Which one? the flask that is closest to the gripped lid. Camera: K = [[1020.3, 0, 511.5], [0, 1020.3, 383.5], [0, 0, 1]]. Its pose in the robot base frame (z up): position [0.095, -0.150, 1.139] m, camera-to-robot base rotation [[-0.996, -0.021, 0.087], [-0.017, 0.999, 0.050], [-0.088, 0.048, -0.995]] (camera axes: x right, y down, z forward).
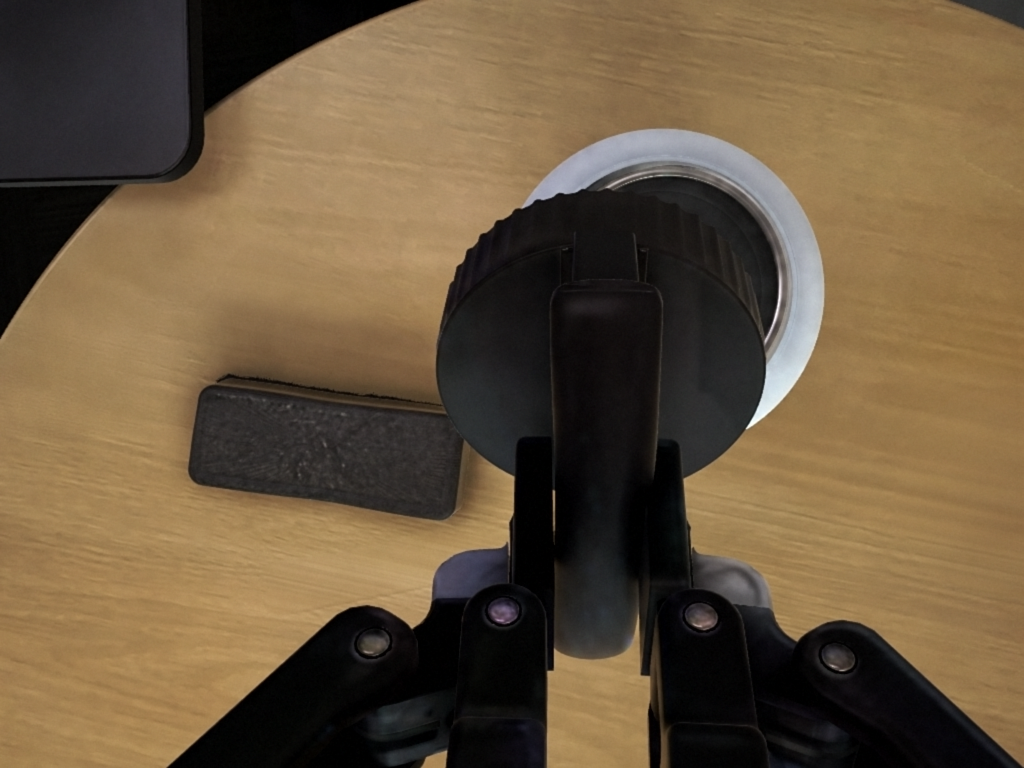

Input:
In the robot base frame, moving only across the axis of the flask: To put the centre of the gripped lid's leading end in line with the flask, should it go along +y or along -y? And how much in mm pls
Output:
9.8 mm -y
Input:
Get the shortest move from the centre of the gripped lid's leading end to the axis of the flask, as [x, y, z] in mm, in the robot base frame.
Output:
[-16.2, -9.8, 0.0]
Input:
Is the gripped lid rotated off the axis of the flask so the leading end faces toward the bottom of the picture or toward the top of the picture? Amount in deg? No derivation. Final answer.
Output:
37° up
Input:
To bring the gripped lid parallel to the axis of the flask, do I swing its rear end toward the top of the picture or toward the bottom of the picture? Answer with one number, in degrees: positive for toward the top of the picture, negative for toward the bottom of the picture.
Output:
37
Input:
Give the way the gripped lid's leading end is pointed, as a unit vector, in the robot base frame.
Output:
[0.01, -0.60, -0.80]
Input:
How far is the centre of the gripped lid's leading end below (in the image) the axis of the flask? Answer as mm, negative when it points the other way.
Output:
9.5
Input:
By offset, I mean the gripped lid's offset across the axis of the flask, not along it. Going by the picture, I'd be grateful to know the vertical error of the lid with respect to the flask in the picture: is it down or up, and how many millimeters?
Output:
Down, 9.5 mm
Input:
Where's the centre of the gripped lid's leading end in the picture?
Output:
(599, 323)
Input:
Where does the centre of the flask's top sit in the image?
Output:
(667, 285)
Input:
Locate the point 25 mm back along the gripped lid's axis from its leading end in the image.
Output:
(598, 397)
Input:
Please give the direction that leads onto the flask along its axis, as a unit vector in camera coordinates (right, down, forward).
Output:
[0.09, -0.05, 0.99]
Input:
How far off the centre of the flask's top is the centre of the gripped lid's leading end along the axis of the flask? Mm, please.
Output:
Can't tell exactly from nearly end-on: about 18 to 44 mm. A side view would help.
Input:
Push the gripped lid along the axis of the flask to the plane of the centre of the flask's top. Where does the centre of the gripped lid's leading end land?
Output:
(599, 324)
